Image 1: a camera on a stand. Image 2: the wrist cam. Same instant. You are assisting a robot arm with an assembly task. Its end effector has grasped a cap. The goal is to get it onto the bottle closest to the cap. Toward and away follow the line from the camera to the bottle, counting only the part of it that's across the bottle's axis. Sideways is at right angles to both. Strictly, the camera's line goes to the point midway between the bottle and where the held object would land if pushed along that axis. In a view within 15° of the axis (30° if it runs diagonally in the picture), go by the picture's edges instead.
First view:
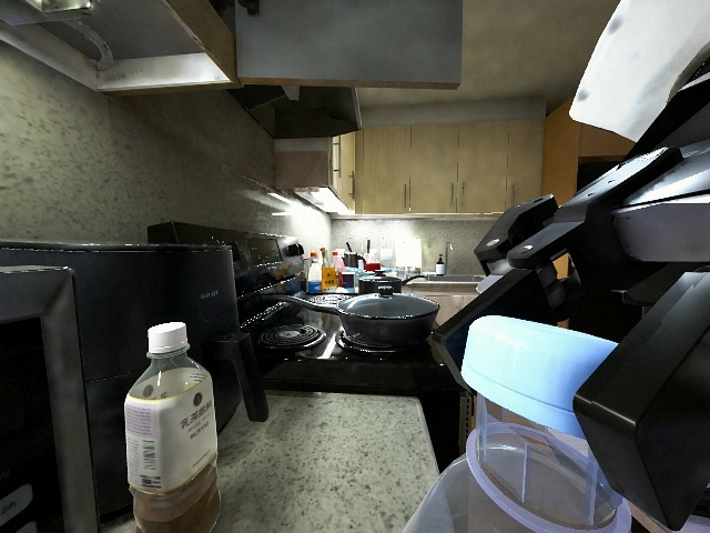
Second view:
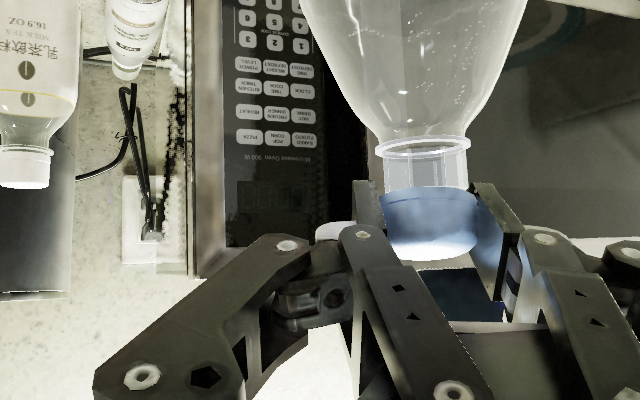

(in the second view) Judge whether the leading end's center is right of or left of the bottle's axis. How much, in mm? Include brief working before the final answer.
Leading end at (423,202), bottle at (425,192)
Gap along the axis ≈ 3.1 mm
Pushed straight on, it lands at (422,192)
Its miss has a component of 2.9 px left
Scale that way ≈ 3.2 px/mm
Offset = 2.9 / 3.2 = 0.9 mm
Answer: left, 0.9 mm
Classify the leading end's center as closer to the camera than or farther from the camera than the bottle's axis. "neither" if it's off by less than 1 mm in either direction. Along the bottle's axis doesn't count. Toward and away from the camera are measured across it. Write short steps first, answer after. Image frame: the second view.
The second view: leading end at (423,202), bottle at (425,192)
The first view: leading end at (535,397), bottle at (539,412)
Let g be the gap along the axis, d the offset away from the second view's camera, and s the offset to the right in the second view
s ≈ -0.9 mm
In the second view it looks 3.1 mm out along the axis: 0.99 g + 0.12 d = 3.1
In the first view it looks 2.9 mm out along the axis: 0.87 g - 0.44 d - 0.2 s = 2.9
Solving: g = 3.1 mm, d = 0.0 mm
Answer: neither
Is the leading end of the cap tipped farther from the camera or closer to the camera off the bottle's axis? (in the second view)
farther
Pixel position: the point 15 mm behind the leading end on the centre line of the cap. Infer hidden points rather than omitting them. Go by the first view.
(545,333)
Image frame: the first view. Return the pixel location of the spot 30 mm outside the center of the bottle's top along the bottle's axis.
(546,283)
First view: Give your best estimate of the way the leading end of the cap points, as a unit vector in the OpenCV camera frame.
[-0.18, 0.98, -0.03]
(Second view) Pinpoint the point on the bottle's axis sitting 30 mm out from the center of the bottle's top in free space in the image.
(431,287)
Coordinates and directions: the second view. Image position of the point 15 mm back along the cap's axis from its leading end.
(425,248)
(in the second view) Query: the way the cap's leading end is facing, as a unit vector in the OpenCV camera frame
[0.02, -0.95, 0.32]
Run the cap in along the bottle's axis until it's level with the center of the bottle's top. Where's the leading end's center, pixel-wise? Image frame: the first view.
(535,410)
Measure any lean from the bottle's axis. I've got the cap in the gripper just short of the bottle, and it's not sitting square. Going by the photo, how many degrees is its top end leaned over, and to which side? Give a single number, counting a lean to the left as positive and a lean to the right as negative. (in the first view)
-5°
